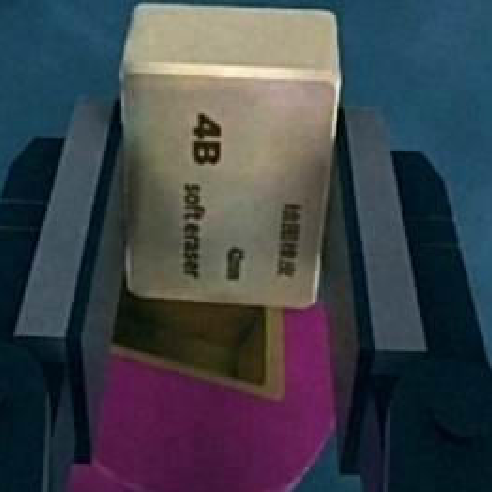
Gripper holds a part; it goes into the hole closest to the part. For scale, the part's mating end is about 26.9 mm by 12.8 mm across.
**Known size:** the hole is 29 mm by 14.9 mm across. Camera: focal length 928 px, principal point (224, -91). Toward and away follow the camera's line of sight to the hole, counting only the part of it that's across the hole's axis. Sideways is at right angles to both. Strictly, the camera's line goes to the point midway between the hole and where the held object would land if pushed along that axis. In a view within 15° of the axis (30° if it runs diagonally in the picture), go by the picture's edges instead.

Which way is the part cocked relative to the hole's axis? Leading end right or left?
Right
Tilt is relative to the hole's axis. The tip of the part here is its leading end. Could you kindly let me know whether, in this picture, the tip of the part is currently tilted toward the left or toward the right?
The tip is tilted toward the right.
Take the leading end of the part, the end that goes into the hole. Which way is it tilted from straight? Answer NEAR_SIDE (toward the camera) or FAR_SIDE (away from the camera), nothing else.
FAR_SIDE
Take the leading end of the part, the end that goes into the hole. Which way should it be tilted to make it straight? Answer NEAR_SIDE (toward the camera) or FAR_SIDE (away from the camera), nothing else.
NEAR_SIDE
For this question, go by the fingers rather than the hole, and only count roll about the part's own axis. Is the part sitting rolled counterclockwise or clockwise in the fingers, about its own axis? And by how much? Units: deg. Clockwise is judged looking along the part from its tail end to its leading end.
Clockwise, 1°
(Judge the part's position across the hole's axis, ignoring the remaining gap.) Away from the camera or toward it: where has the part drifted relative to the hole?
Toward it
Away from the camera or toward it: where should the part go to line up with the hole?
Away from it
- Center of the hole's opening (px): (183, 321)
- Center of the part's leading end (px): (223, 270)
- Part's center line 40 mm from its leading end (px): (227, 59)
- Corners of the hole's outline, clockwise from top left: (105, 258), (266, 306), (265, 387), (90, 337)
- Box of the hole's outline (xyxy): [90, 258, 266, 387]
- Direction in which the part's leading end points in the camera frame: [-0.01, 0.86, 0.51]
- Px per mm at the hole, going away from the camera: 5.1
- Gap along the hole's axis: 19 mm
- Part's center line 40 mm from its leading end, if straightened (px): (335, 72)
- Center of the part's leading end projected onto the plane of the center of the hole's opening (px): (181, 346)
